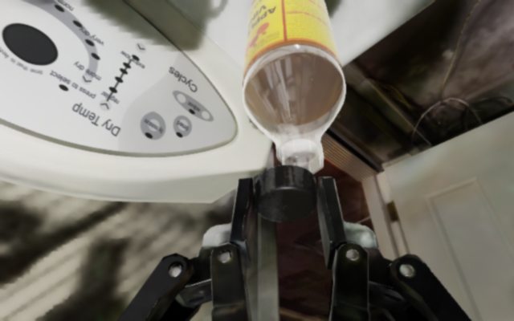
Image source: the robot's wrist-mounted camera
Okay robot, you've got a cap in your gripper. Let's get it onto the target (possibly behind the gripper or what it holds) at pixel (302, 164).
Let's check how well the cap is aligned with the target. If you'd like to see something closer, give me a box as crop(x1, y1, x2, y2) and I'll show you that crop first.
crop(190, 70, 350, 230)
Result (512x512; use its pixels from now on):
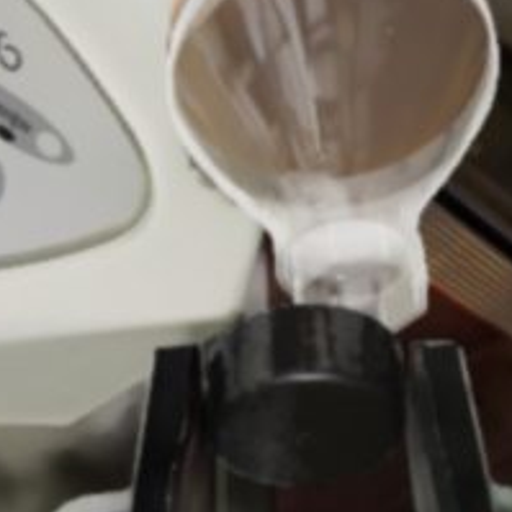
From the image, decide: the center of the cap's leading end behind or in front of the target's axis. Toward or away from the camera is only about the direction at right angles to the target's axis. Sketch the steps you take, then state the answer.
Leading end at [303, 365], target at [360, 300]
Gap along the axis ≈ 23.4 mm
Pushed straight on, it lands at [296, 253]
Its miss has a component of 53.2 px toward the viewer
Scale that way ≈ 3.81 px/mm
Offset = 53.2 / 3.81 = 14.0 mm
So: In front
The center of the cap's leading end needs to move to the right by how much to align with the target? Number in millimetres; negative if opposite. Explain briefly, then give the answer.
Leading end at [303, 365], target at [360, 300]
Gap along the axis ≈ 23.4 mm
Pushed straight on, it lands at [296, 253]
Its miss has a component of 59.3 px to the left
Scale that way ≈ 5.85 px/mm
Offset = 59.3 / 5.85 = 10.1 mm
So: 10.1
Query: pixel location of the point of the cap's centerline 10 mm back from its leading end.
[306, 419]
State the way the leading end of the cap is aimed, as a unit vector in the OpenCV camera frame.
[0.01, -0.75, 0.66]
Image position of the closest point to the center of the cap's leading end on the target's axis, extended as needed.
[373, 411]
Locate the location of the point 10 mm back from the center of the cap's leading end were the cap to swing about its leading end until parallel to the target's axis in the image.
[307, 419]
